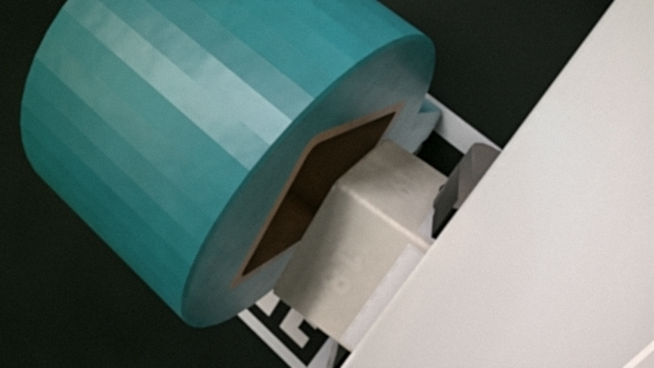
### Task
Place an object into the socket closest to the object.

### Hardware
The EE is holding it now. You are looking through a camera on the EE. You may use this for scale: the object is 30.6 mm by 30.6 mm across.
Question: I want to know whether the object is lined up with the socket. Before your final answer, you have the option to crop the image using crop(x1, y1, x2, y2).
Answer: crop(190, 20, 480, 310)
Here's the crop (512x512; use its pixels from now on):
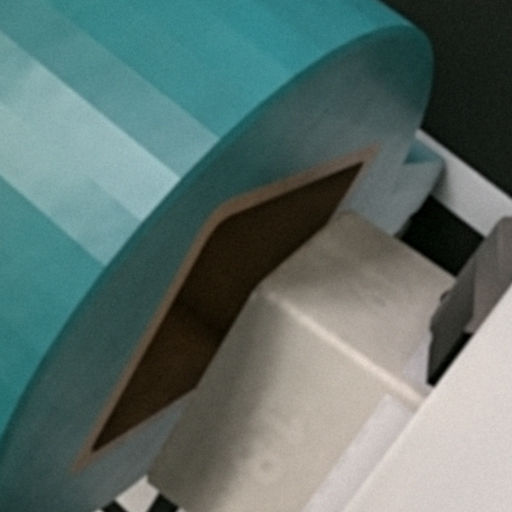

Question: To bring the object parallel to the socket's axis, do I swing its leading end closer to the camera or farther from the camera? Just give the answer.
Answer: Farther

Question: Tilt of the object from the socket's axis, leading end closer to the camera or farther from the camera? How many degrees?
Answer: Closer, 6°

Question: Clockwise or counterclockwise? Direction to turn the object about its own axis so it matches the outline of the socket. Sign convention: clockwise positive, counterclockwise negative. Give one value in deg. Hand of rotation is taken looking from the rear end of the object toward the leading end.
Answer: -1

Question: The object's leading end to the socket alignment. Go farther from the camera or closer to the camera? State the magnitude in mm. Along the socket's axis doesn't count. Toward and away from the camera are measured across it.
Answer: Closer, 2.8 mm

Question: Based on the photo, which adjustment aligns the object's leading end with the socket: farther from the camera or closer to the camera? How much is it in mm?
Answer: Closer, 2.8 mm

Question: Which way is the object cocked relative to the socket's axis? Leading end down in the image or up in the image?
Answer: Down

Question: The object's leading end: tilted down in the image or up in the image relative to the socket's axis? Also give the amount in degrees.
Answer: Down, 5°

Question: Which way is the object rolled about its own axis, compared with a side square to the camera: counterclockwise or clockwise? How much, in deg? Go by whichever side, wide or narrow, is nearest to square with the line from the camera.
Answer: Counterclockwise, 32°

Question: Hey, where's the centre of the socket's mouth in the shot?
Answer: (232, 302)

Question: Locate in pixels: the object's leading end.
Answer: (248, 336)

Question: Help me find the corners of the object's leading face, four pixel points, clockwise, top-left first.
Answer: (256, 284), (348, 203), (242, 375), (139, 481)

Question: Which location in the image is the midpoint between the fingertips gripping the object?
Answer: (429, 426)

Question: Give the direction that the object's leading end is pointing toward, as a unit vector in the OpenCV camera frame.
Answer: [-0.81, -0.57, 0.15]

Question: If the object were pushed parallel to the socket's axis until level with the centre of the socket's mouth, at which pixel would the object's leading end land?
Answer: (226, 318)
